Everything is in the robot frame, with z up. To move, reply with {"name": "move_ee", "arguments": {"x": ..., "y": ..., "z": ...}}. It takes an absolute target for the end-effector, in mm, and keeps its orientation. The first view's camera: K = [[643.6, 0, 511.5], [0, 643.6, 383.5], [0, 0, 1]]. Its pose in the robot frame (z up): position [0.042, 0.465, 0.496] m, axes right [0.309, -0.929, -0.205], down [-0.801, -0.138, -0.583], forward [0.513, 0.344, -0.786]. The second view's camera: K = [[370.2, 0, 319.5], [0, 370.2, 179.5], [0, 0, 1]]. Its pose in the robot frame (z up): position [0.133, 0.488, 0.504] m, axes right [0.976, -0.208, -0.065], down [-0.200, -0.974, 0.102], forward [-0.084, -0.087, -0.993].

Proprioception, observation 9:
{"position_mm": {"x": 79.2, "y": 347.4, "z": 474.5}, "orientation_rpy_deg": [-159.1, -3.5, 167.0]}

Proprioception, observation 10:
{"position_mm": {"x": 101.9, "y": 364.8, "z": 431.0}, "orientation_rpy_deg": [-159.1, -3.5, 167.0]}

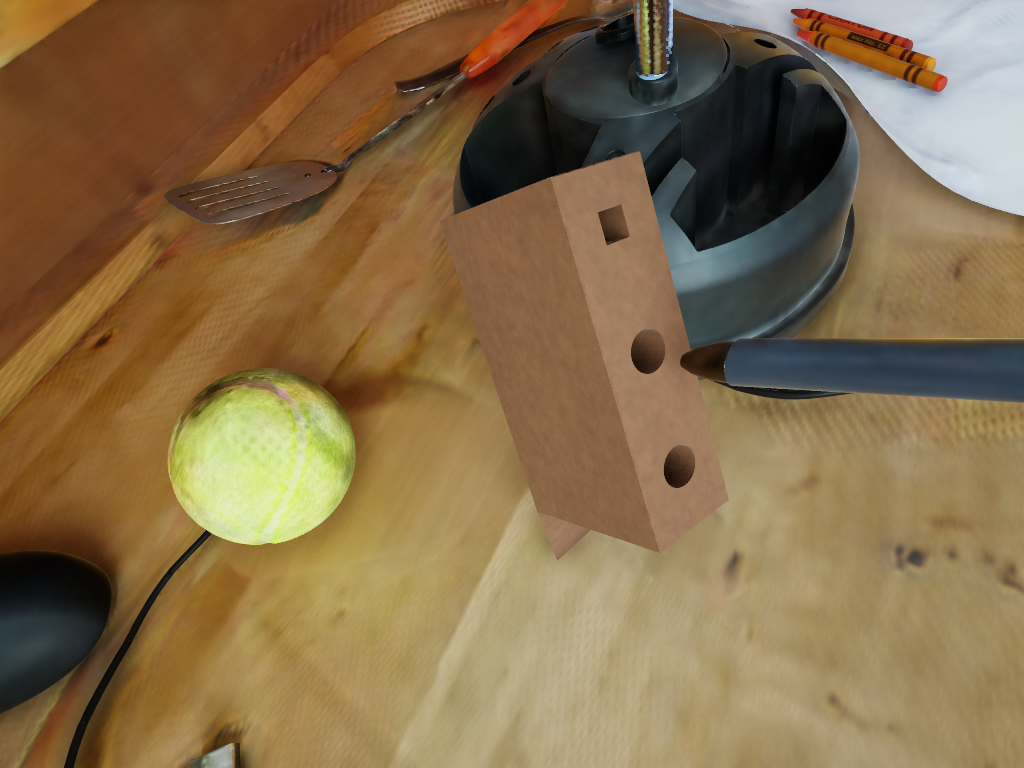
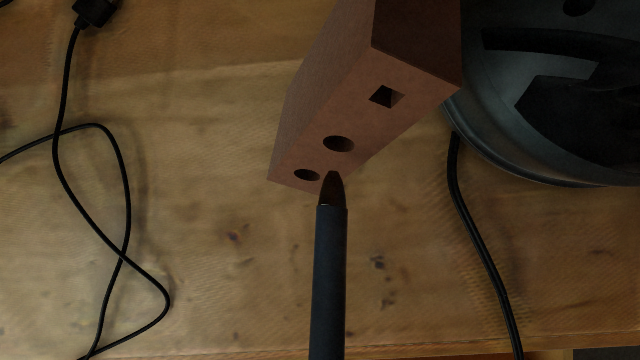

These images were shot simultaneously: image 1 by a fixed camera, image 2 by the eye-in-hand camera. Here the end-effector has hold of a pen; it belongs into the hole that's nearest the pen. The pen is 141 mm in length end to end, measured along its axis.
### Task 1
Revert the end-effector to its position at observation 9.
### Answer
{"name": "move_ee", "arguments": {"x": 79.2, "y": 347.4, "z": 474.5}}

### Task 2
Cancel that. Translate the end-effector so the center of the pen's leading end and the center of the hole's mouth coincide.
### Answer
{"name": "move_ee", "arguments": {"x": 105.4, "y": 373.0, "z": 428.5}}

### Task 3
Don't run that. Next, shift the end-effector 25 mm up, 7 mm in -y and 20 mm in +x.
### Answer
{"name": "move_ee", "arguments": {"x": 121.9, "y": 357.8, "z": 456.0}}
